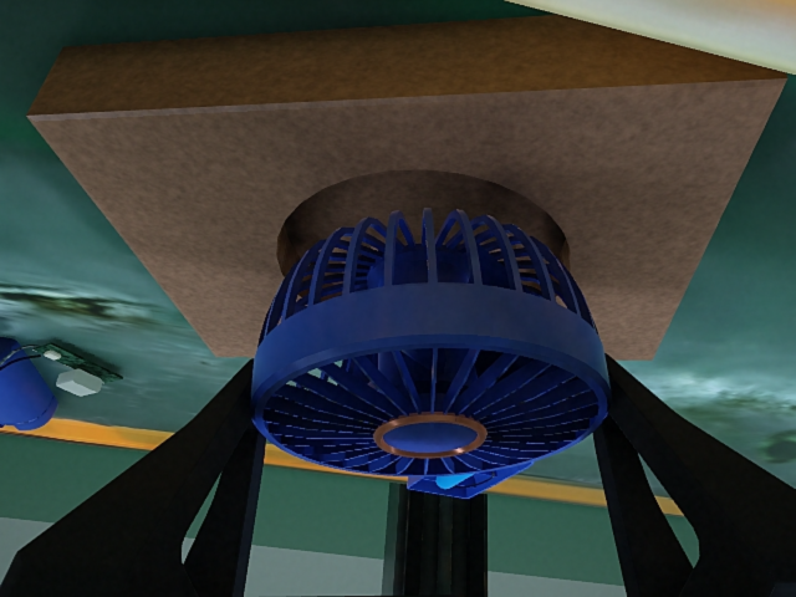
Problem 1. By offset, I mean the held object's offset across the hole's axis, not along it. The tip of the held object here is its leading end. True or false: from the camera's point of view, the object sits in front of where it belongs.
True
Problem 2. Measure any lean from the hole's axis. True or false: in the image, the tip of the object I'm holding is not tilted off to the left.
False
